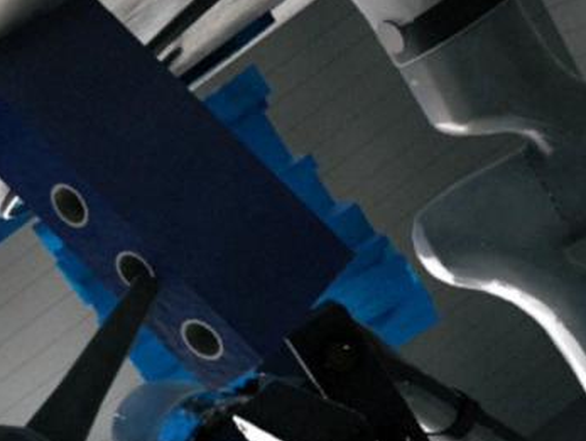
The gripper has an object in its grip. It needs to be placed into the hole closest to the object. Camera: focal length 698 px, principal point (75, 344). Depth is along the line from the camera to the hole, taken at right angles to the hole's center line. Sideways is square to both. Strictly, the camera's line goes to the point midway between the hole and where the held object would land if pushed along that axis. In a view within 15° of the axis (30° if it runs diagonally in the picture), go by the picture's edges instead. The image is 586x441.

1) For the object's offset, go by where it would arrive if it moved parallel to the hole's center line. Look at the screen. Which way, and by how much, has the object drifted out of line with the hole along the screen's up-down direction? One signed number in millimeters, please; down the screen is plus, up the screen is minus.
+5 mm

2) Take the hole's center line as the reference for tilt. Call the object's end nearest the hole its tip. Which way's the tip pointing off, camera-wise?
Away from the camera.

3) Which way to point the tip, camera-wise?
Toward the camera.

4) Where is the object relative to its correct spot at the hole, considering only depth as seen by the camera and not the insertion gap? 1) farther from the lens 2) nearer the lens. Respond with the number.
2

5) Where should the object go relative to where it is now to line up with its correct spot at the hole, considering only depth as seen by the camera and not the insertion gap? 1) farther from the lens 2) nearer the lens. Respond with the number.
1

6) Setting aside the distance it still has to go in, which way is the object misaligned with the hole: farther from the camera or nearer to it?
Nearer

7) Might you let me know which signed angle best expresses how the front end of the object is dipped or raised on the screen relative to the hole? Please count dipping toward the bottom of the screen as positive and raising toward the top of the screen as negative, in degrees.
-11°
